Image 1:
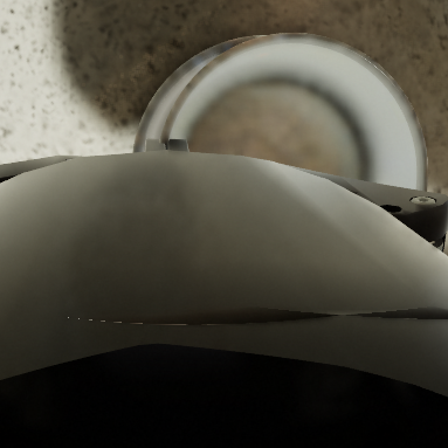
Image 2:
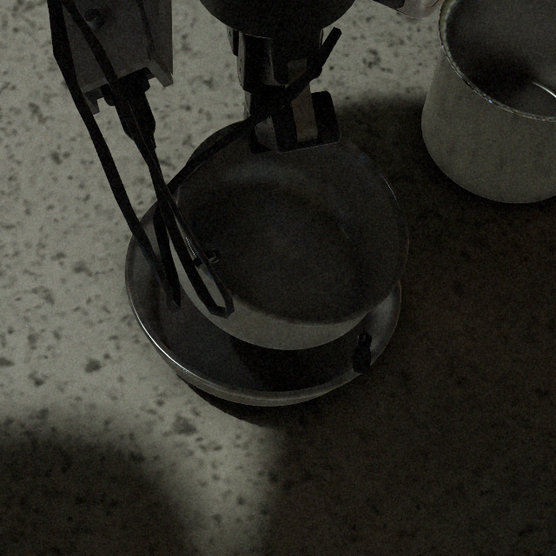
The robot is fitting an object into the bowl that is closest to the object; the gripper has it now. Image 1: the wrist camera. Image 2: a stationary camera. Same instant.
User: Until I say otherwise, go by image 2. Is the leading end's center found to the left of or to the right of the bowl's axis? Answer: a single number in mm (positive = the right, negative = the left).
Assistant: 0

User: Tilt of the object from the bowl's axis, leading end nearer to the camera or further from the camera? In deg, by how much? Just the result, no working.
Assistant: 2 deg further

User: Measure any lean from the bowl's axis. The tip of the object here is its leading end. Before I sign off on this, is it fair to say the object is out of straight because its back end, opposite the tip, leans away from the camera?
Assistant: No

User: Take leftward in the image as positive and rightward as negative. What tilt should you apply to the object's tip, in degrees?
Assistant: -9°

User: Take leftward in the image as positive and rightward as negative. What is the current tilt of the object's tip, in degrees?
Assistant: 9°
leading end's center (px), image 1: (274, 173)
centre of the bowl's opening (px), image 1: (270, 170)
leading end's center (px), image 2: (267, 263)
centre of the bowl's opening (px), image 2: (264, 278)
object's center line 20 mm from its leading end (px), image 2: (280, 242)
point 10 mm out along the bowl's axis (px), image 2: (267, 266)
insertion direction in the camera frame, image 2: [-0.15, 0.56, 0.81]
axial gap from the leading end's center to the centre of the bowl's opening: 12 mm
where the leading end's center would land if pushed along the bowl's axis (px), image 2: (264, 277)
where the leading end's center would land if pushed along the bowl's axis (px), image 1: (269, 170)

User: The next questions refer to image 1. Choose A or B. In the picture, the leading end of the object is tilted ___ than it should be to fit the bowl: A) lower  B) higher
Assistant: A

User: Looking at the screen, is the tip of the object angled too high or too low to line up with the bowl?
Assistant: Too low
